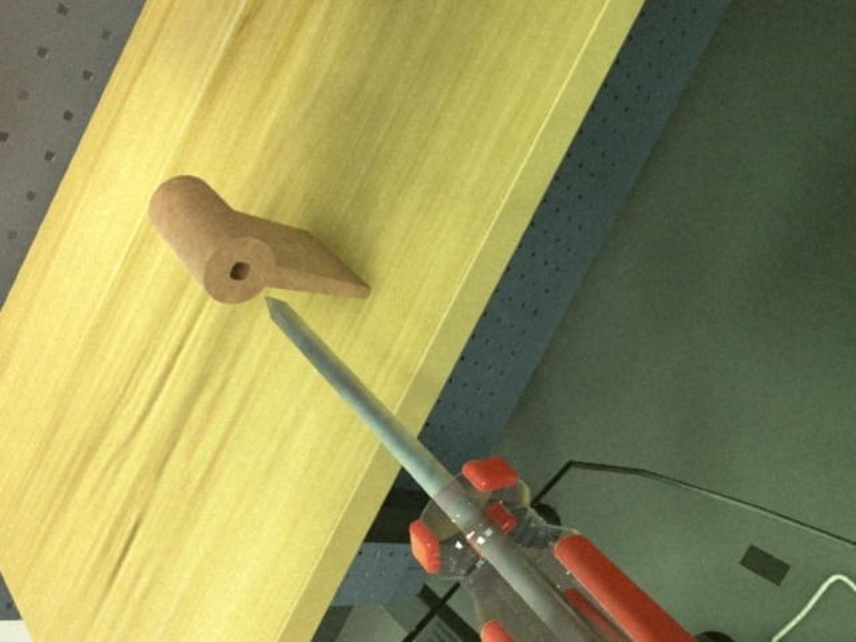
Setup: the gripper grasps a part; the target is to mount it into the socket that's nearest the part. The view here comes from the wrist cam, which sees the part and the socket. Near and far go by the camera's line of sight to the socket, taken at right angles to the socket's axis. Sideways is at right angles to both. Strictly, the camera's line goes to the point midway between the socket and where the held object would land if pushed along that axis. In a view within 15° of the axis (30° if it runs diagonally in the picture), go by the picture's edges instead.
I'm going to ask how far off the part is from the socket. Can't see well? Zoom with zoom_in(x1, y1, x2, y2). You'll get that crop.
zoom_in(190, 240, 330, 380)
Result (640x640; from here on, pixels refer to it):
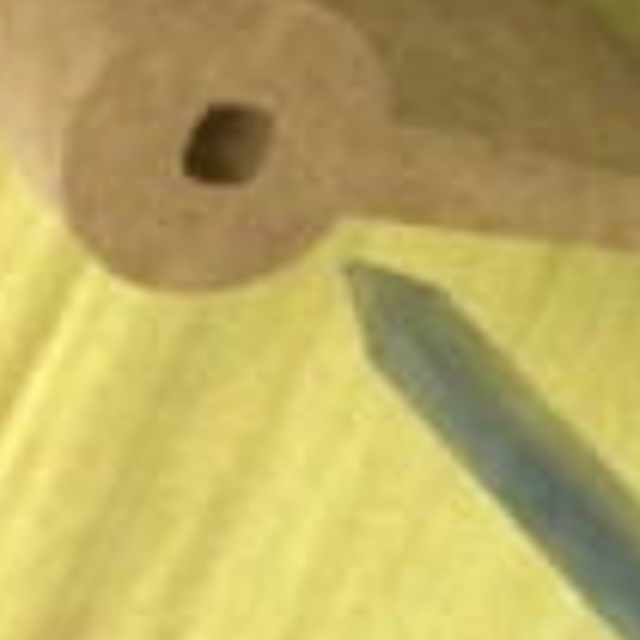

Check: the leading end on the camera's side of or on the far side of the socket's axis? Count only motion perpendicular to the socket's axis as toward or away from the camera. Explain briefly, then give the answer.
Leading end at (352, 268), socket at (229, 145)
Gap along the axis ≈ 18.9 mm
Pushed straight in, it lands at (212, 113)
Its miss has a component of 35.0 px towards the camera
Scale that way ≈ 13.36 px/mm
Offset = 35.0 / 13.36 = 2.6 mm
Final answer: camera's side

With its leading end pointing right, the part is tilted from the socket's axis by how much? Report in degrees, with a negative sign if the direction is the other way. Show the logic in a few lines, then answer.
Leading end at (352, 268)
20 mm back along its center line: (524, 453)
If it were straight, that would be at (521, 455)
The difference has a component of 3.1 px right
At about 19.08 px/mm, that's 3.1 / 19.08 = 0.2 mm
Its tail end leans asin(0.2 / 20) = 1° that way, so its leading end points left
Final answer: -1
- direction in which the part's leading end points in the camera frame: [-0.59, -0.51, 0.63]
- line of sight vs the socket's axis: 38 deg
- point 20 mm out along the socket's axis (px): (377, 310)
